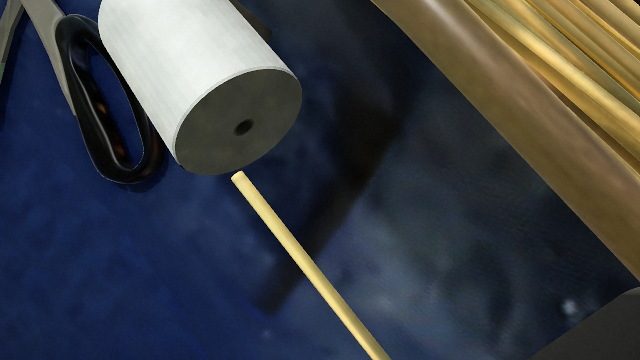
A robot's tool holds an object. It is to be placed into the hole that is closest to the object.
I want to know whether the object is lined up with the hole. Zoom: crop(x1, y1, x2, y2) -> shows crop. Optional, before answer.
crop(140, 90, 320, 270)
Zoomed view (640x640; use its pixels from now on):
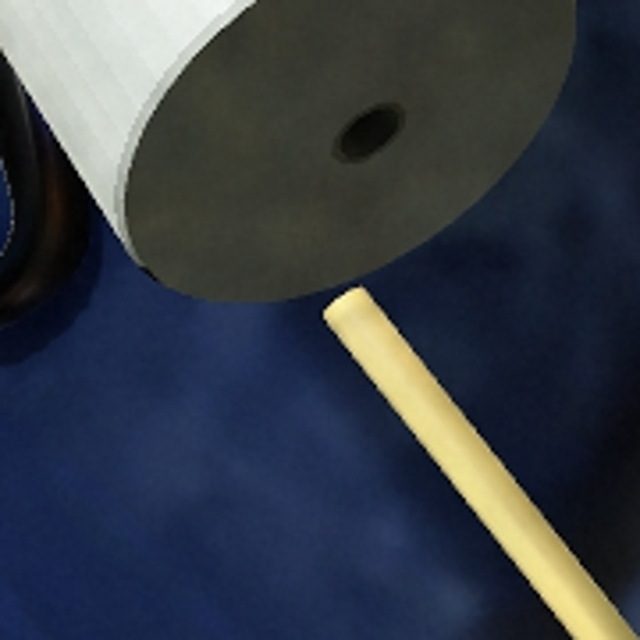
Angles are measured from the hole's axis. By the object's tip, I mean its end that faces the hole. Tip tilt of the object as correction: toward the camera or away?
As correction, the tip should be tilted 15° away from the camera.
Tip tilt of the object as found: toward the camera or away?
As found, the tip is tilted 15° toward the camera.
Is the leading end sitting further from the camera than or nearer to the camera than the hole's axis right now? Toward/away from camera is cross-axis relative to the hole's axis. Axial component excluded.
further
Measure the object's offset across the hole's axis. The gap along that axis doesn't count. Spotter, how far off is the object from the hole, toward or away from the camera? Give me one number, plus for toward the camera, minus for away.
-4 mm
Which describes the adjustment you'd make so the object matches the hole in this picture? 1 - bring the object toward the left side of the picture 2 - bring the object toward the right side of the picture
2
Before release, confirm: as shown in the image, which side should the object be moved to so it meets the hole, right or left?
Right
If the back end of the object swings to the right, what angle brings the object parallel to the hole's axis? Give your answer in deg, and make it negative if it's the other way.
-3
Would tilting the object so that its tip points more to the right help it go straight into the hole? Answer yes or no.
yes
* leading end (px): (342, 301)
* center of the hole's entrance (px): (369, 133)
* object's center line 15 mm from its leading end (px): (462, 450)
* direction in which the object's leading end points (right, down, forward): [-0.64, -0.77, 0.07]
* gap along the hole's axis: 9 mm
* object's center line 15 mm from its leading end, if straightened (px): (444, 449)
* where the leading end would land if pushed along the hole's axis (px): (288, 223)
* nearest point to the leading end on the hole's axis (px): (427, 211)
